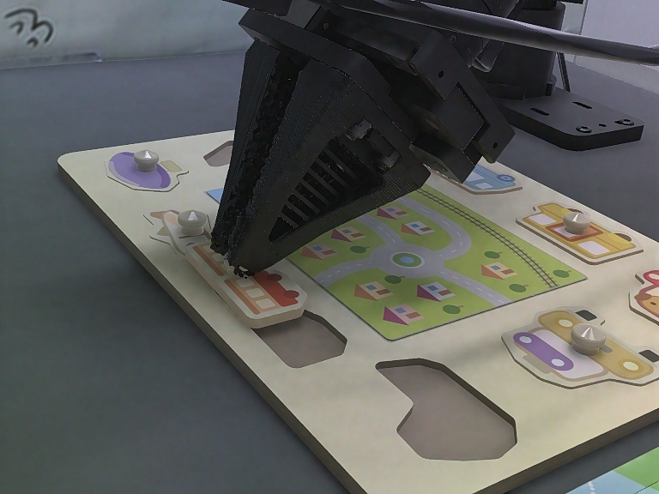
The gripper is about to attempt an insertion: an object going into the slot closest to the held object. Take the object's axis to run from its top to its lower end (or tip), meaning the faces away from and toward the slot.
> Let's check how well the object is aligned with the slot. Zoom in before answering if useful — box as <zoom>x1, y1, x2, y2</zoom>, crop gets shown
<zoom>90, 180, 390, 480</zoom>
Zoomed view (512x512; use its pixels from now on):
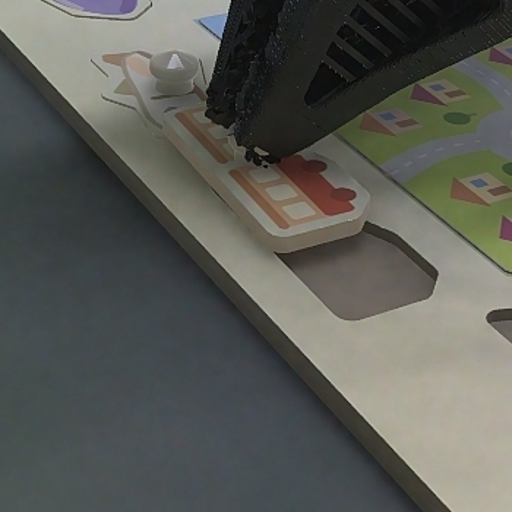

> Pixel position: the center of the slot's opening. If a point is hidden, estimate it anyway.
(324, 231)

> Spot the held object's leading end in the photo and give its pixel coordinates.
(265, 172)

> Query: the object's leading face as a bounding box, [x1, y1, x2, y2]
[164, 109, 367, 250]

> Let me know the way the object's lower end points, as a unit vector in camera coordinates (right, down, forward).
[-0.07, 0.88, 0.46]

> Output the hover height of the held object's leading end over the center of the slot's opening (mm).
2

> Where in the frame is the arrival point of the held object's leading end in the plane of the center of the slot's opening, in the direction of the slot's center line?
(265, 179)

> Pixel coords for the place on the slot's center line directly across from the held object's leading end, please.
(324, 224)

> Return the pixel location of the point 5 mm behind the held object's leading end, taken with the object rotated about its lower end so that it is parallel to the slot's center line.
(266, 153)

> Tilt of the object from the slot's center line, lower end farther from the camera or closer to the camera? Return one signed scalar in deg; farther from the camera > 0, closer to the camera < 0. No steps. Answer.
1

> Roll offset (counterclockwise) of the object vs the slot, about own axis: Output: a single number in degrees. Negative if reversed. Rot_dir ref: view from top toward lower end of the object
-1

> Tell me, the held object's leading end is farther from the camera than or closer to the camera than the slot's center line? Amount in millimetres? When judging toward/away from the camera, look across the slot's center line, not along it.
21 mm farther

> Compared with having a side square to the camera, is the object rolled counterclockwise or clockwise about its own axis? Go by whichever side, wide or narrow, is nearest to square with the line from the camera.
counterclockwise
